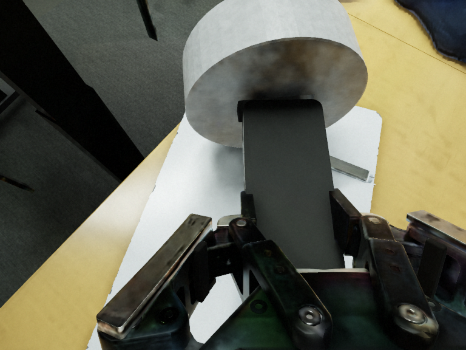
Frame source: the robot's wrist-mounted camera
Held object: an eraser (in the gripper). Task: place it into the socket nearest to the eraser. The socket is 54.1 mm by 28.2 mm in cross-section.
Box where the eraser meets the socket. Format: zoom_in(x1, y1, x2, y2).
zoom_in(190, 20, 450, 280)
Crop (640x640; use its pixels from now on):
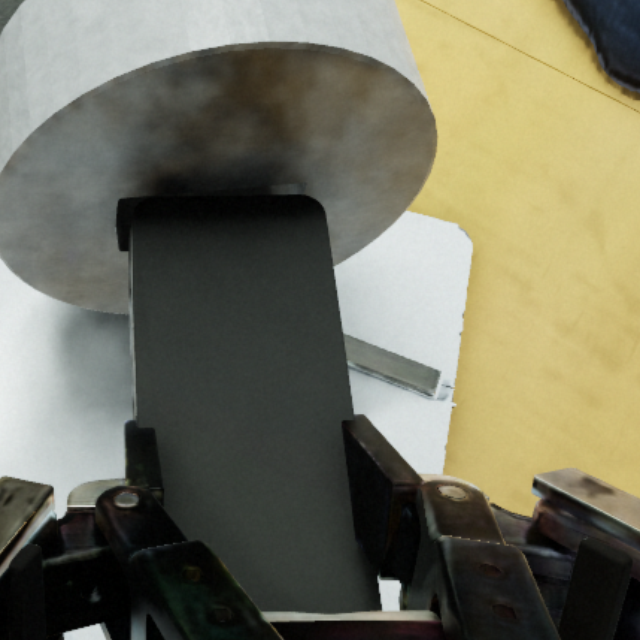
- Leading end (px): x=220, y=220
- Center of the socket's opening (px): x=206, y=219
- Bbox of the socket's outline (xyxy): [114, 181, 309, 252]
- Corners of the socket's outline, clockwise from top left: x=116, y=198, x=309, y=181, x=284, y=237, x=114, y=252
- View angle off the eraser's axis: 58°
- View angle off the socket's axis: 58°
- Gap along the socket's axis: 4.7 mm
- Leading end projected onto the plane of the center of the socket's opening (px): x=217, y=206

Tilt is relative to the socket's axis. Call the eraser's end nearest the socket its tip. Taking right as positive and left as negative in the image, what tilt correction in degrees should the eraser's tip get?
-5°

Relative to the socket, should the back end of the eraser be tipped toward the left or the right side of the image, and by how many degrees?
Toward the right side, 5 degrees

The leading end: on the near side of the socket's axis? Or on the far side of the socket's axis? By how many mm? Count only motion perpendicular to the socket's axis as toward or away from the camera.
5.5 mm to the near side

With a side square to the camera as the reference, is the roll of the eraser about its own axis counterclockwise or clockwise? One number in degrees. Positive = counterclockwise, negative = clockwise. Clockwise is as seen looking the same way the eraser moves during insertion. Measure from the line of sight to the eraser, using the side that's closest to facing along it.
-11
